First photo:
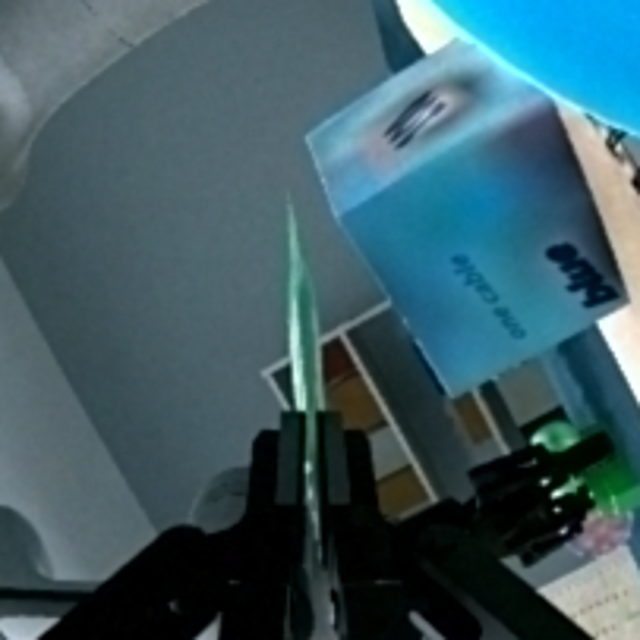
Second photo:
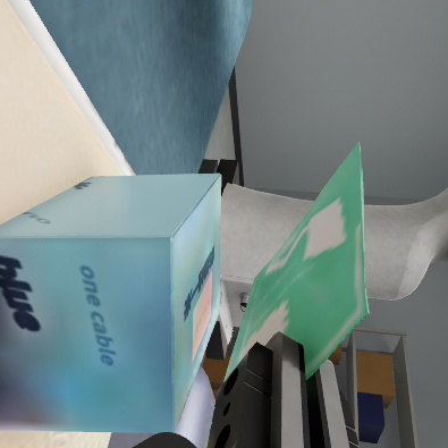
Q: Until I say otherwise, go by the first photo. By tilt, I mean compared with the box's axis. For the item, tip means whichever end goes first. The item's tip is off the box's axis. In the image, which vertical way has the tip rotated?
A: Down
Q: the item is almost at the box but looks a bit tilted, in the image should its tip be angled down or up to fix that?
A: its tip should be angled up.
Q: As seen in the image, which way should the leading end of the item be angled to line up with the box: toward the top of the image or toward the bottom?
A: top
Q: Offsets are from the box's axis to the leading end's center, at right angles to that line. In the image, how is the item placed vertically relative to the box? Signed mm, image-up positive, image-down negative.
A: -16 mm
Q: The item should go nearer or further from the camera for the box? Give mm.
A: Further, 5 mm.
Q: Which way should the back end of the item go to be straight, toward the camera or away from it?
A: Away from the camera, by 13°.
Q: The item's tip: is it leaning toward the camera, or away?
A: away
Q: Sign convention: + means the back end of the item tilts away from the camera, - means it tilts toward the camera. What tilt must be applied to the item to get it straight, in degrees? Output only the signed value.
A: +13
